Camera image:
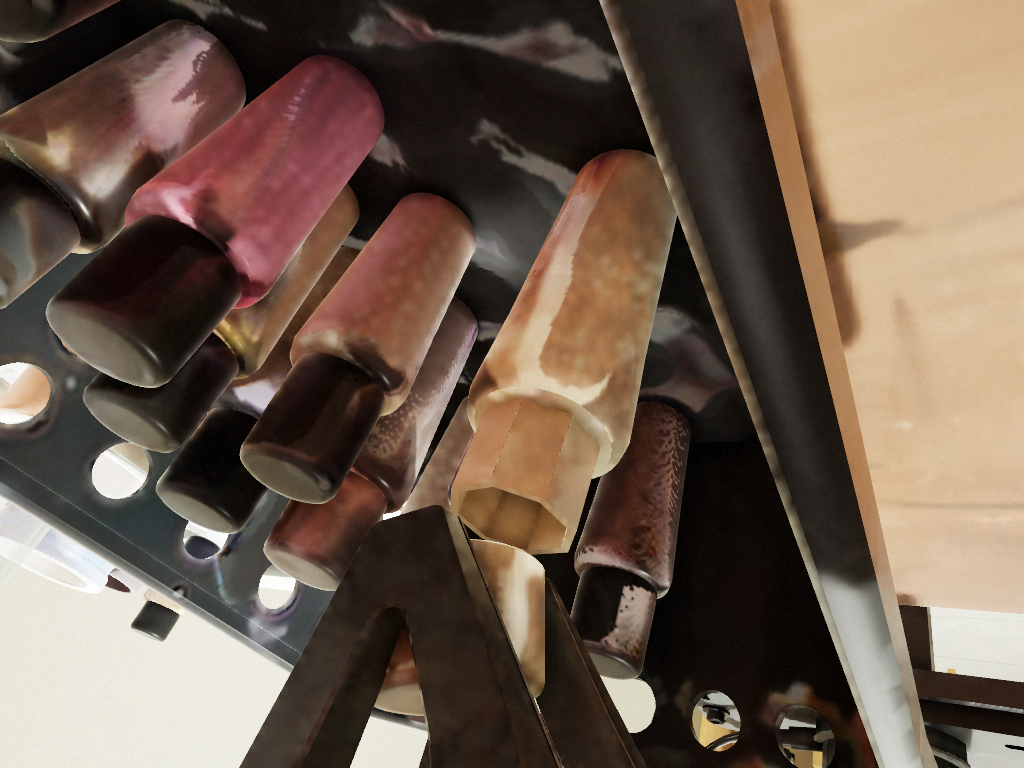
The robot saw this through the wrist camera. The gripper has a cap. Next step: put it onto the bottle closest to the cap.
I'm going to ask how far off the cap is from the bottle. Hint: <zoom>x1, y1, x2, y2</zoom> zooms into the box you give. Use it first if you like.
<zoom>310, 360, 650, 700</zoom>
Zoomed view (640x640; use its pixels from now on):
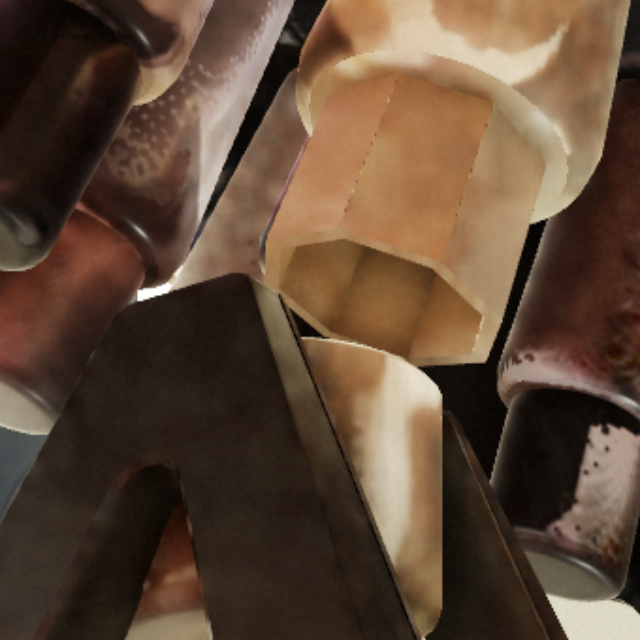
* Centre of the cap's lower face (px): [286, 394]
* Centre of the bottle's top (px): [378, 302]
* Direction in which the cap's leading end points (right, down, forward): [-0.01, -0.79, 0.62]
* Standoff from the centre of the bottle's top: 7.9 mm
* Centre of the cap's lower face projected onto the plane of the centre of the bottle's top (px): [316, 315]
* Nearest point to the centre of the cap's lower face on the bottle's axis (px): [348, 384]
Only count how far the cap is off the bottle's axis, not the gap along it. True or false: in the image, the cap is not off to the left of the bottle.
False
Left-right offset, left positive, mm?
4.7 mm
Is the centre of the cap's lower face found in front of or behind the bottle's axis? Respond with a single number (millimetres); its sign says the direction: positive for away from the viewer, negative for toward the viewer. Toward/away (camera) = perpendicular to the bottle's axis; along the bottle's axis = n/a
7.2
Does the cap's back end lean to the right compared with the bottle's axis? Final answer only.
Yes
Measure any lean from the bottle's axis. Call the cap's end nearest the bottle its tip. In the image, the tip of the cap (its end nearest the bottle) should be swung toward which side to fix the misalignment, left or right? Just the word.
right
